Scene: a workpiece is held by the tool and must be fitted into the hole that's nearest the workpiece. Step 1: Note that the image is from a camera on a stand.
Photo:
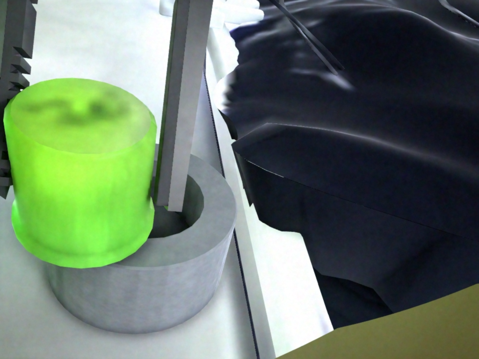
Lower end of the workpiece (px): (86, 215)
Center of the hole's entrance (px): (144, 194)
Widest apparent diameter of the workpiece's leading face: 141 px
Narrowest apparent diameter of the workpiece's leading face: 99 px
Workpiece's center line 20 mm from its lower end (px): (88, 160)
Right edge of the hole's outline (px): (204, 197)
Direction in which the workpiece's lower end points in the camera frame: [-0.25, 0.73, 0.64]
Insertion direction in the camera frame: [-0.20, 0.77, 0.60]
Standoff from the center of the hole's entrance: 3.5 mm
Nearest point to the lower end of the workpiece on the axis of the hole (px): (145, 186)
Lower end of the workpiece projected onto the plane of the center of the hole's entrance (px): (86, 224)
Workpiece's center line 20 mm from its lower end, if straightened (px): (86, 157)

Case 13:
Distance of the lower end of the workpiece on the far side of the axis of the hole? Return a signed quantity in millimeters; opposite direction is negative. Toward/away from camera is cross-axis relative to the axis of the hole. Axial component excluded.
-13.7

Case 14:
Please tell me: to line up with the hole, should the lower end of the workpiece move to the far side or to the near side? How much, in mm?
13.7 mm to the far side

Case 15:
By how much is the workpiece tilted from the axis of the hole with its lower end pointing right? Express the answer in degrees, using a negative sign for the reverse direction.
-2

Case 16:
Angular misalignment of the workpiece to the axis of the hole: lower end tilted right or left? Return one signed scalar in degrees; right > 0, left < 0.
-2

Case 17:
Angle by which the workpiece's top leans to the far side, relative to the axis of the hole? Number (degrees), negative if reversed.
-4

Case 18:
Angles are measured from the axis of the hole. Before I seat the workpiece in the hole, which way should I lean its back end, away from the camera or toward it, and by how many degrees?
Away from the camera, by 4 degrees.

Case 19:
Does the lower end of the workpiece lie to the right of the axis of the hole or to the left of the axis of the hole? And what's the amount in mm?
16.3 mm left

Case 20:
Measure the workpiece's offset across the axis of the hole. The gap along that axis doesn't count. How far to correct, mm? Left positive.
-16.3 mm
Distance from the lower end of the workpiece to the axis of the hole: 21.3 mm
